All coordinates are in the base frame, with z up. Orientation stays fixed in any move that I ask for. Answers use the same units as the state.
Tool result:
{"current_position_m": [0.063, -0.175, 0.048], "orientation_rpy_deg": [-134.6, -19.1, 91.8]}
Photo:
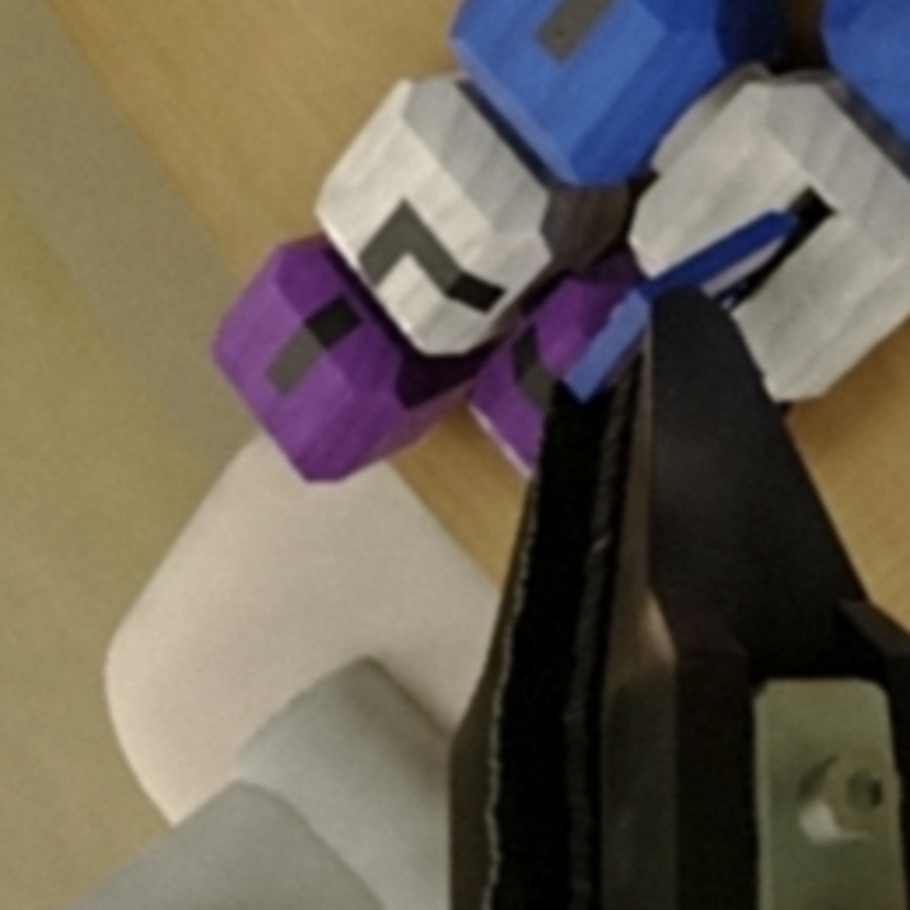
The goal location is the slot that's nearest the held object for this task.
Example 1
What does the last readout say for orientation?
[-134.6, -19.1, 91.8]
